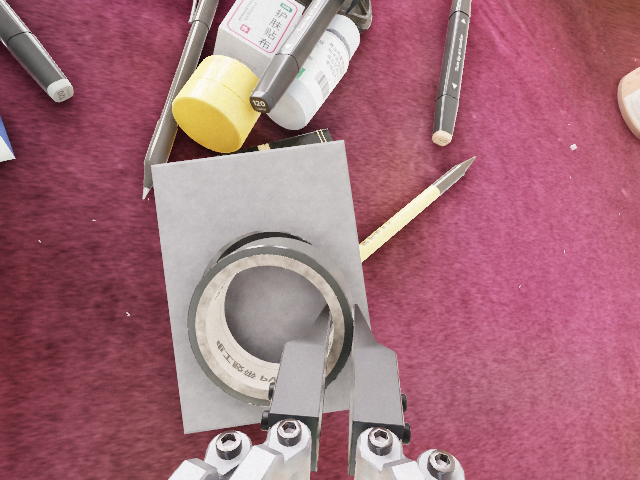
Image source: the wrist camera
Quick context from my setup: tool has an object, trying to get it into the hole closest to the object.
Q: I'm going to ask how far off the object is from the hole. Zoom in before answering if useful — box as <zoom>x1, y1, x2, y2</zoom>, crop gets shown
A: <zoom>140, 150, 430, 440</zoom>
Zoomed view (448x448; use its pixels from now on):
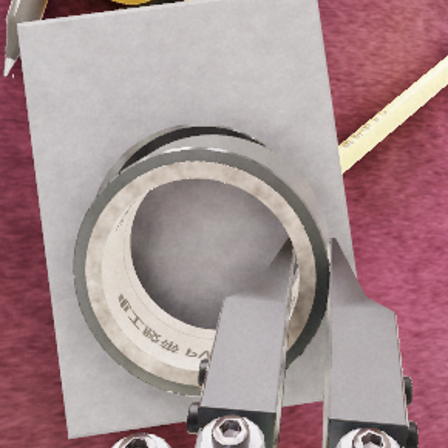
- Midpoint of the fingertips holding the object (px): (313, 238)
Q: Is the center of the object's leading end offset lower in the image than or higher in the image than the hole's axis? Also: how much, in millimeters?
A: Lower, 2.9 mm
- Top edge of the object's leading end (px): (212, 134)
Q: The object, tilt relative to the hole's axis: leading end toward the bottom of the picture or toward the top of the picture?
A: Up
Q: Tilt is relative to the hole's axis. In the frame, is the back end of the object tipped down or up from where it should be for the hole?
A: down
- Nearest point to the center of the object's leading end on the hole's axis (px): (196, 235)
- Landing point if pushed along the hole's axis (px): (217, 243)
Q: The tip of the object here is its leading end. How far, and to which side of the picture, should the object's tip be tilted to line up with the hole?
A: 5° to the left
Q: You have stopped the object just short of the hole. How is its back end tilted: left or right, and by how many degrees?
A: Left, 5°
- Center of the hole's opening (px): (199, 232)
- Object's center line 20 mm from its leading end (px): (200, 273)
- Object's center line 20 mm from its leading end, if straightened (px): (209, 258)
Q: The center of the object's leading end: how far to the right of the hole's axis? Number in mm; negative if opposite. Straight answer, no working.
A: 4.9
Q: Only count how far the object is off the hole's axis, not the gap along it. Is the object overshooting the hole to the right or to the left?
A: right
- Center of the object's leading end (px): (215, 247)
